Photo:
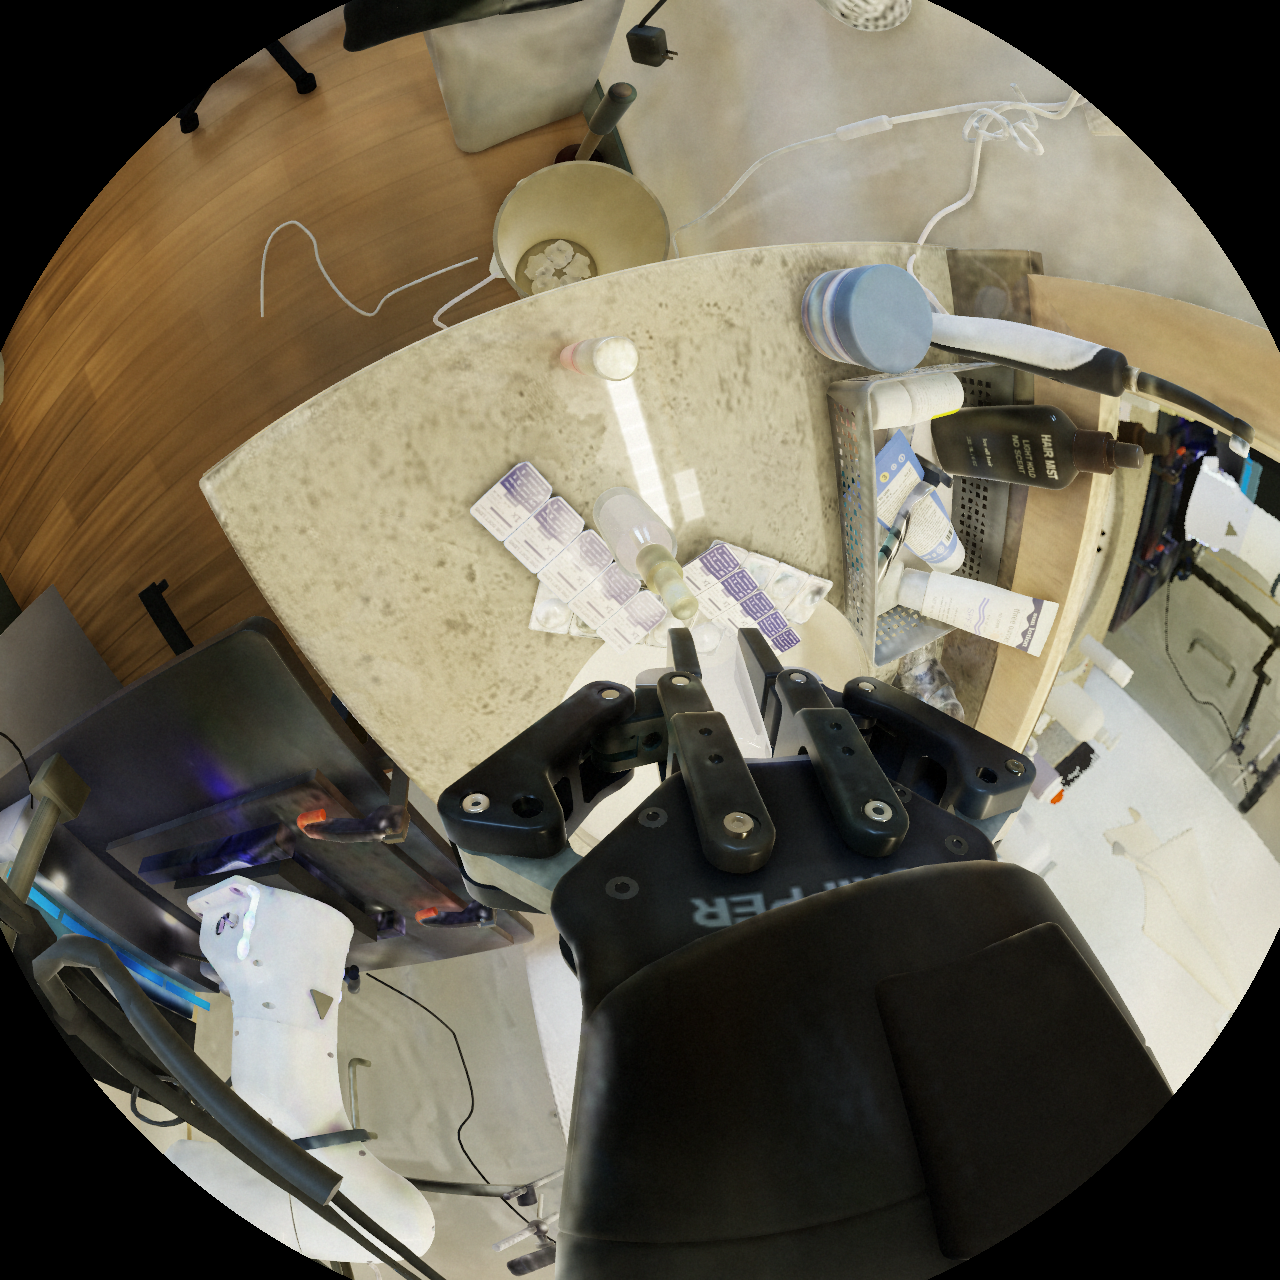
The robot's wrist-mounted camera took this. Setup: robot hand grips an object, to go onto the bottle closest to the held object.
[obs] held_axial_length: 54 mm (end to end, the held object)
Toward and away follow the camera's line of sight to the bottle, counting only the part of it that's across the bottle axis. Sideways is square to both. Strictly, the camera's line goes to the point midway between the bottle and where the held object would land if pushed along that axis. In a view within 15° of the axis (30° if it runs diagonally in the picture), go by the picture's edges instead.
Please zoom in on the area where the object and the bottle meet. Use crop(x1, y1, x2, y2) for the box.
crop(600, 590, 790, 780)
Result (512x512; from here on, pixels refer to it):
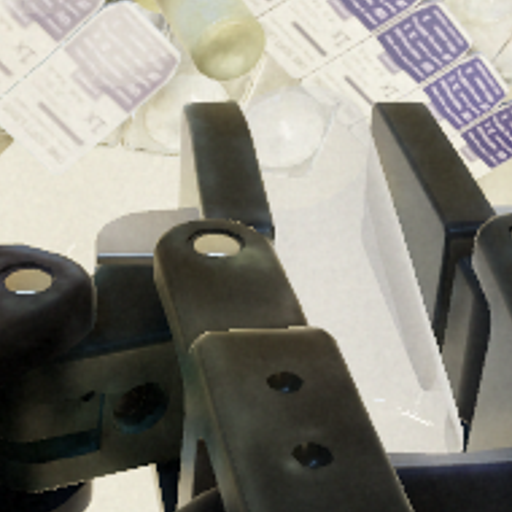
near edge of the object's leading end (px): x=258, y=94
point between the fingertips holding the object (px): x=299, y=171
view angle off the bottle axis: 36.4°
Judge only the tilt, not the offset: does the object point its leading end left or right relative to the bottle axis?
right
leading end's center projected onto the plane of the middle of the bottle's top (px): x=221, y=40
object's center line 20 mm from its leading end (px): x=319, y=248
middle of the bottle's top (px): x=231, y=51
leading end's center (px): x=293, y=149
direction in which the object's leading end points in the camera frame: [-0.05, -0.60, 0.80]
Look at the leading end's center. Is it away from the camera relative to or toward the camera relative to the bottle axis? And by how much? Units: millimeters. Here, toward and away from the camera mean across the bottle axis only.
2.7 mm toward
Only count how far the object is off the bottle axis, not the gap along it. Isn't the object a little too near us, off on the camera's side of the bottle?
Yes
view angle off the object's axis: 38.9°
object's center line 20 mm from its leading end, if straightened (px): x=352, y=239
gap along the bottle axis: 29.9 mm
